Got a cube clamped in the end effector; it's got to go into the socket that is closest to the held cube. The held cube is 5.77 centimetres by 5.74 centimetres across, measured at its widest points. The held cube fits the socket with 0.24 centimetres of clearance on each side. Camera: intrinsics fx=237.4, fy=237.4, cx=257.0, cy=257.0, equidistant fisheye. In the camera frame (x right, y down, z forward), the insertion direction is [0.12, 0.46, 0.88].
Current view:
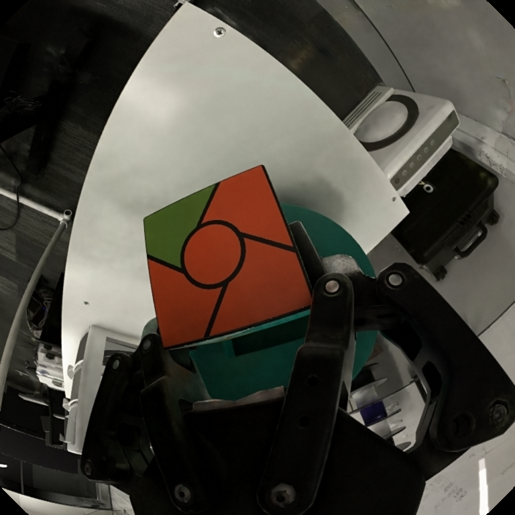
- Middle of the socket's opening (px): (263, 296)
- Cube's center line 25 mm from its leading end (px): (239, 272)
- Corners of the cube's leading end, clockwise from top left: (198, 253), (283, 220), (316, 311), (220, 341)
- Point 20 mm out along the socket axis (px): (260, 284)
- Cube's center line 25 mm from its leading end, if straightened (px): (245, 261)
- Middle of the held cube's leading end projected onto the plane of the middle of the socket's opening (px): (254, 286)

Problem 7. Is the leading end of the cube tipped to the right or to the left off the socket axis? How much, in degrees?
10° right

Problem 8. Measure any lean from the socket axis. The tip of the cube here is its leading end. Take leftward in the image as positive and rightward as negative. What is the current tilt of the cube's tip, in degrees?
-10°

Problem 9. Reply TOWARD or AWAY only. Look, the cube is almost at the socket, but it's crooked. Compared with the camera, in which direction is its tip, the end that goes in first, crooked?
AWAY

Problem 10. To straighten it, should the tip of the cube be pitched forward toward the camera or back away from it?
The tip should be pitched forward toward the camera.

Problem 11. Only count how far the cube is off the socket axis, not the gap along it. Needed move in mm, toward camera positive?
7.7 mm

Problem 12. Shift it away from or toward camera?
Toward

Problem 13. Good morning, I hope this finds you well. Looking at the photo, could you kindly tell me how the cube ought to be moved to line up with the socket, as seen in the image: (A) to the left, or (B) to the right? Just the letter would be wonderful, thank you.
B

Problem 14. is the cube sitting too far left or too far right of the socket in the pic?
too far left
